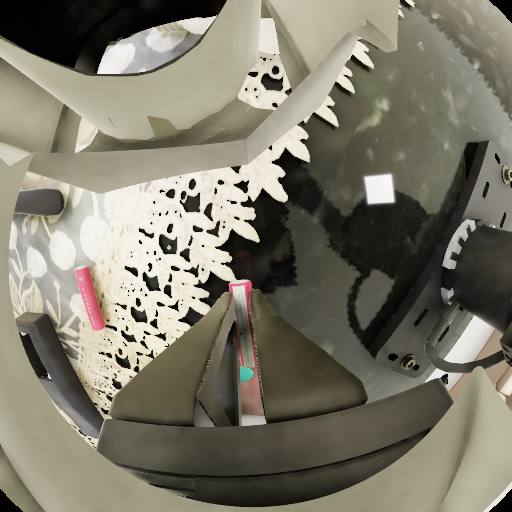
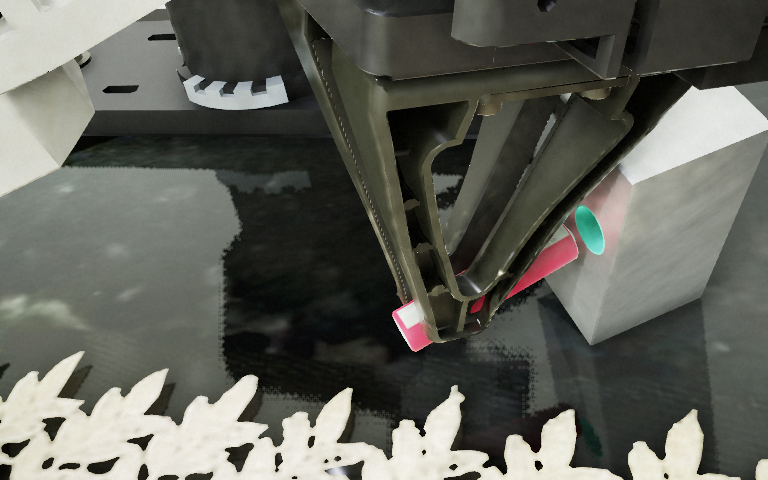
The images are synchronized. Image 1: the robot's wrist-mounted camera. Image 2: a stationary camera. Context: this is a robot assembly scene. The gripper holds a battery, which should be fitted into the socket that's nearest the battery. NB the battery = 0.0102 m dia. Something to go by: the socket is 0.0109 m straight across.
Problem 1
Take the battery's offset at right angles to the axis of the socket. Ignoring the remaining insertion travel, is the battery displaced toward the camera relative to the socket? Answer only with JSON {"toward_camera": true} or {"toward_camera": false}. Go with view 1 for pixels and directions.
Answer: {"toward_camera": false}
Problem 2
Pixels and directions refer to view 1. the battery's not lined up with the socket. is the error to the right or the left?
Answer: to the right
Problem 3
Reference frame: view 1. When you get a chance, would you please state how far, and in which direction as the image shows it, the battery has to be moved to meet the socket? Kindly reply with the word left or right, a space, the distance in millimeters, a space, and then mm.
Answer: left 5.2 mm
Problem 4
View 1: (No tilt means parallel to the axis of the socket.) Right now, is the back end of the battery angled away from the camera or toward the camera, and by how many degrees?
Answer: Away from the camera, 10 degrees
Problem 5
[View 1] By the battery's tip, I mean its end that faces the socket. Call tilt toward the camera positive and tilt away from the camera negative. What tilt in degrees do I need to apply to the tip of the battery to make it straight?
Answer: -10°
